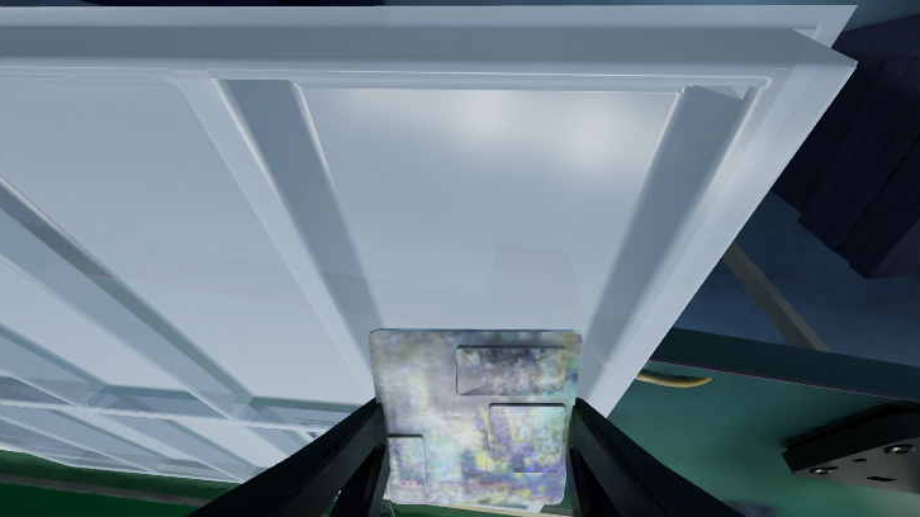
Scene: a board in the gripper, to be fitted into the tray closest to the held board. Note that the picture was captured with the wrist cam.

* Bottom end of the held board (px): (475, 425)
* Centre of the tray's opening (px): (479, 361)
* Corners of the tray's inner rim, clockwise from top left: (214, 76), (764, 83), (561, 449), (402, 435)
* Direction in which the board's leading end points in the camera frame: [0.00, -0.32, 0.95]
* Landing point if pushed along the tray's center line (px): (481, 361)

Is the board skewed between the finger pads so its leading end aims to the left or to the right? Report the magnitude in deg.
Can't tell exactly from this view: probably between 12° left and 23° right. I'd look again from closer, or from another side.

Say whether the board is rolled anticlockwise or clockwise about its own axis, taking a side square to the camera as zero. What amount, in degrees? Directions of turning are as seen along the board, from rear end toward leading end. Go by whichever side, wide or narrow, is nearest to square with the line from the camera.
1° anticlockwise

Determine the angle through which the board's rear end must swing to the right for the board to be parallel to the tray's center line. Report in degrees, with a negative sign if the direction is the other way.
-3

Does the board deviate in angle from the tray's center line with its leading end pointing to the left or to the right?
Left

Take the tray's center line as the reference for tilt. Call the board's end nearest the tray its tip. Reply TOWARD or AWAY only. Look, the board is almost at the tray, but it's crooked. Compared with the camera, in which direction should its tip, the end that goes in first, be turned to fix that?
TOWARD

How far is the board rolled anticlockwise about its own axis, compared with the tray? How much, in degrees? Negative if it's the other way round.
1

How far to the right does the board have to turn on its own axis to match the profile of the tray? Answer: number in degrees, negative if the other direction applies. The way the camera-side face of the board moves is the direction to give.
1
